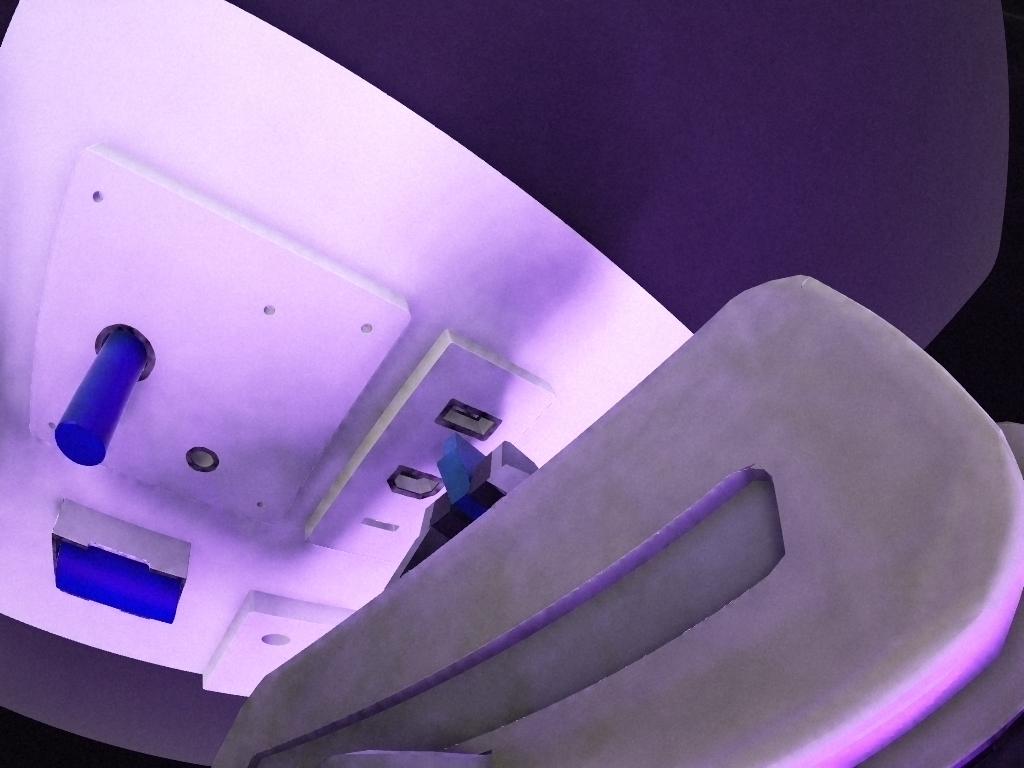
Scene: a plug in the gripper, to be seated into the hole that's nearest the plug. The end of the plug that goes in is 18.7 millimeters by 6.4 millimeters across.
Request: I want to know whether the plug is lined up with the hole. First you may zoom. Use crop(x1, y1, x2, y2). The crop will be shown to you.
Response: crop(380, 360, 540, 520)
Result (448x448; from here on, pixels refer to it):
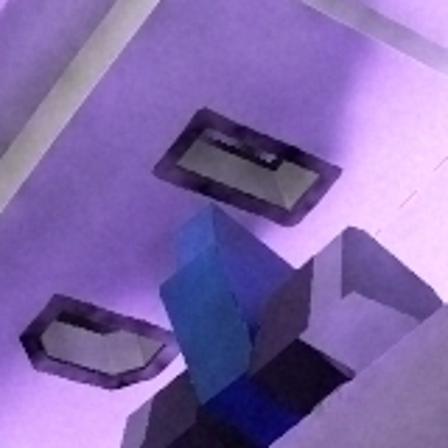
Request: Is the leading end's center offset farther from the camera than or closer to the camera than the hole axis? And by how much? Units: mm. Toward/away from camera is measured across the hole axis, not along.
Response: farther, 2.1 mm
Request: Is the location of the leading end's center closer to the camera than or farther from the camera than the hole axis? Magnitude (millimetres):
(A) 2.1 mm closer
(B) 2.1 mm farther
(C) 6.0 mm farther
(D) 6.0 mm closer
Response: B
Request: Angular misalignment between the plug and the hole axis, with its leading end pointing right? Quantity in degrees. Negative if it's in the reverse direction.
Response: 7
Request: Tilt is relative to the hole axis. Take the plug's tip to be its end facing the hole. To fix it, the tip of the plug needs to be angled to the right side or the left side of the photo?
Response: It needs to be angled to the left side.
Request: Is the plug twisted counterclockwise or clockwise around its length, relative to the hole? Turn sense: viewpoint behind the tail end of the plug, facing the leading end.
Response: clockwise
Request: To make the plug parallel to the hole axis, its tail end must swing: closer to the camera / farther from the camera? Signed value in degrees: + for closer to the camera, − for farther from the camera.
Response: -11
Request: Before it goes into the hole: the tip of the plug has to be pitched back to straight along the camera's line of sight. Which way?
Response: Toward the lens
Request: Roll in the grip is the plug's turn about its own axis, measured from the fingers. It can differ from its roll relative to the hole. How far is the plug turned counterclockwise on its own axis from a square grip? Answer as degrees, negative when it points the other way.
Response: -3
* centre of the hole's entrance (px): [250, 172]
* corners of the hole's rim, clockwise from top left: [206, 126], [323, 176], [290, 214], [173, 167]
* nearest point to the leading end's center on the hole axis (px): [273, 237]
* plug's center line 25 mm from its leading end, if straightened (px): [298, 413]
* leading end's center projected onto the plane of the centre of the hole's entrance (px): [225, 192]
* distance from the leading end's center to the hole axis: 4.5 mm
